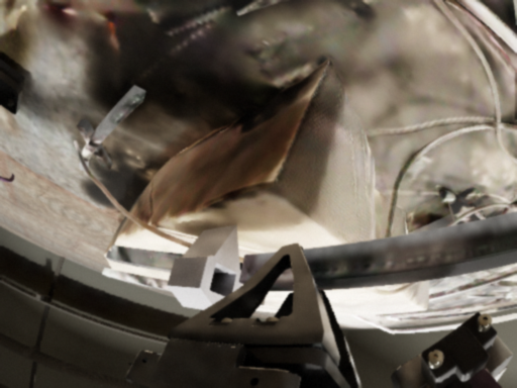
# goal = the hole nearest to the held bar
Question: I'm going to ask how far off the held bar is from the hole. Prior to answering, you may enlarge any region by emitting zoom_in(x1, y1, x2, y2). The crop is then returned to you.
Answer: zoom_in(130, 140, 370, 380)
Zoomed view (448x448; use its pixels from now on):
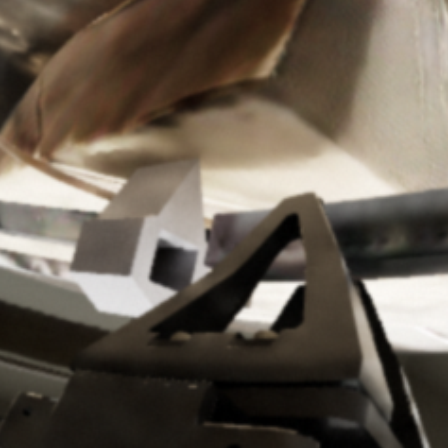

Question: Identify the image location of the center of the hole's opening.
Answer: (175, 263)

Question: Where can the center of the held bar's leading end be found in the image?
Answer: (226, 248)

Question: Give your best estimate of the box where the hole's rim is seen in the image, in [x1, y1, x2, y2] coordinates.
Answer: [148, 228, 199, 296]

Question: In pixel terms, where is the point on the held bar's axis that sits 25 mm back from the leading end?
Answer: (288, 246)

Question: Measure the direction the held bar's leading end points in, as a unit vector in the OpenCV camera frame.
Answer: [-0.82, 0.19, 0.54]

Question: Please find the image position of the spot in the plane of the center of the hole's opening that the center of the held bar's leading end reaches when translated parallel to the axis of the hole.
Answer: (167, 249)

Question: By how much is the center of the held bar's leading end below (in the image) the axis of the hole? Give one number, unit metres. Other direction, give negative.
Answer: -0.0055

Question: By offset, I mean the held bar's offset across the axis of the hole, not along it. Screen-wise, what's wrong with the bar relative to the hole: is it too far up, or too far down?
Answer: It's too far up on the screen.

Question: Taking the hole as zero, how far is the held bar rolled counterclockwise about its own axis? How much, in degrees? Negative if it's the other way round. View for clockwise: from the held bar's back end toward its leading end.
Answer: -1

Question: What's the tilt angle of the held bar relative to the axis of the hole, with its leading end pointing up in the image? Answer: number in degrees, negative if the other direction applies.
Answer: 0

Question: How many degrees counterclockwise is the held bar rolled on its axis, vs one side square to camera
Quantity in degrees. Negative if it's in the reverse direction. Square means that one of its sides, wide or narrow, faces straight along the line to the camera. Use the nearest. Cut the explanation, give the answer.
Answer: -21

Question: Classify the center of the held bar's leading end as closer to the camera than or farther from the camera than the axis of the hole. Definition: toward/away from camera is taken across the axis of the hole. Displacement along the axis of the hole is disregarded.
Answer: Closer

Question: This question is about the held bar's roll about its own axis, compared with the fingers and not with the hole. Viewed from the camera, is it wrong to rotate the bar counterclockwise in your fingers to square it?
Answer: Yes

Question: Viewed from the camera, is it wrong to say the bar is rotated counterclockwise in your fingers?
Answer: No

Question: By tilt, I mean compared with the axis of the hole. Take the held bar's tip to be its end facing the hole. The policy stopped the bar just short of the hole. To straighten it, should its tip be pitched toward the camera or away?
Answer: Its tip should be pitched away from the camera.

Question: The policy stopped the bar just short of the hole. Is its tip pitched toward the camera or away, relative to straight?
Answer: Its tip is pitched toward the camera.

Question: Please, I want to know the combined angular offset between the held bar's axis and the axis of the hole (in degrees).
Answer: 3
